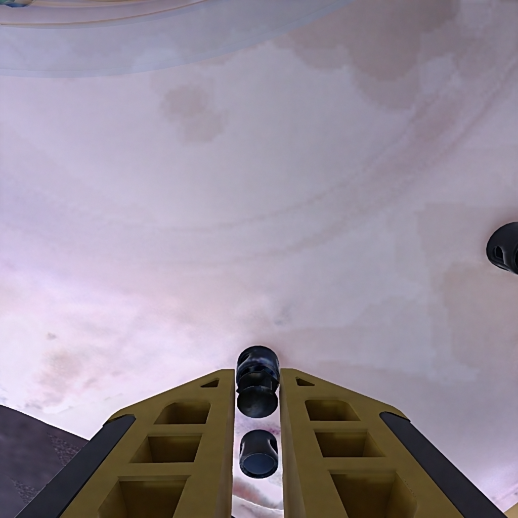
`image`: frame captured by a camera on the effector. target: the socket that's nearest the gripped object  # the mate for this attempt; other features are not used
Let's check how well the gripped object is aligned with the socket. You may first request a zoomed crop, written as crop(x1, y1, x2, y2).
crop(210, 340, 310, 440)
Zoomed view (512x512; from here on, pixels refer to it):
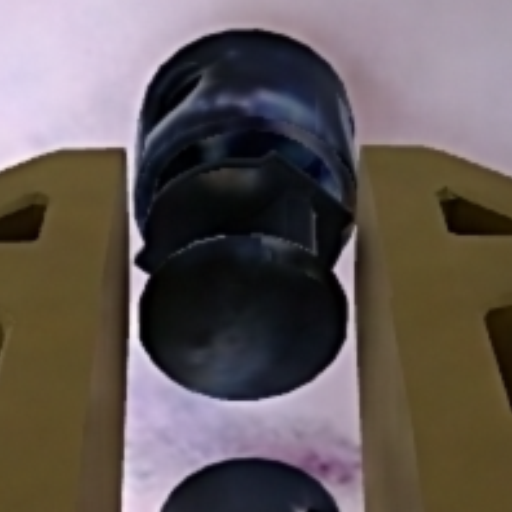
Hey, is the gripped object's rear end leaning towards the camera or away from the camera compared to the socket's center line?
Away
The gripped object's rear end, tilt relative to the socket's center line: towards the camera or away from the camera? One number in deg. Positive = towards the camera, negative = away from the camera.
-5
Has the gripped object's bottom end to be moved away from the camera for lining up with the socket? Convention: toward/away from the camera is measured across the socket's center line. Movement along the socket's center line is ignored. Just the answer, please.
Yes
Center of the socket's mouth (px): (246, 210)
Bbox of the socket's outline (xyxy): [152, 132, 340, 284]
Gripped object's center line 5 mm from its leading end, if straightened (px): (242, 289)
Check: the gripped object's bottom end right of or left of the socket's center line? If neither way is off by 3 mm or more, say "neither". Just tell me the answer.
neither
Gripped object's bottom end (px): (242, 230)
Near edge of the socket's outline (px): (246, 132)
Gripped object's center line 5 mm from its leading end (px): (243, 294)
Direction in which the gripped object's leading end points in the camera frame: [-0.01, -0.39, 0.92]
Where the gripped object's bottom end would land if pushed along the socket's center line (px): (242, 175)
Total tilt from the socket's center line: 5°
